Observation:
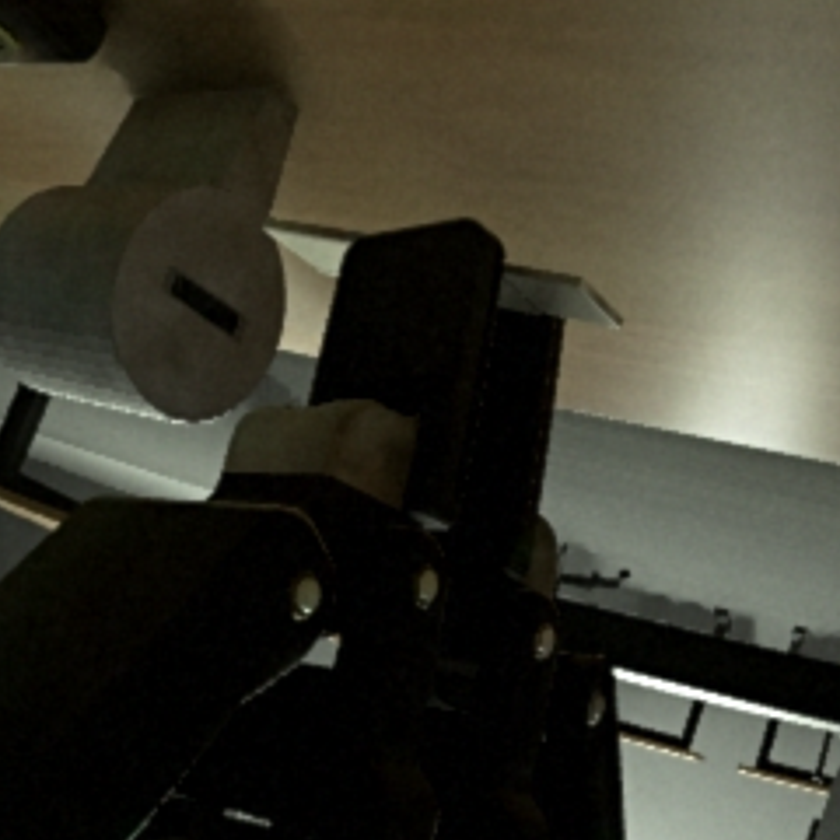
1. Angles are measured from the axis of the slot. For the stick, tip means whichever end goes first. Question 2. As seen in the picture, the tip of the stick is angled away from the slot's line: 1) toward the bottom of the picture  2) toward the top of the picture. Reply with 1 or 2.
2

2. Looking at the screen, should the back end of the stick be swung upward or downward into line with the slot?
upward

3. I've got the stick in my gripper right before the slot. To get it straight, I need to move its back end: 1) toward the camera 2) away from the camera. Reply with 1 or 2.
2

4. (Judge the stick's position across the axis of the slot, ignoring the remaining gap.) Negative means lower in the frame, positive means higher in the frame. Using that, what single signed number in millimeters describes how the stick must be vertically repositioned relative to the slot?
-10.8 mm

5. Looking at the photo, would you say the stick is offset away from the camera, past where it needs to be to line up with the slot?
No

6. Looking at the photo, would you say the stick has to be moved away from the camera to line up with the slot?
Yes
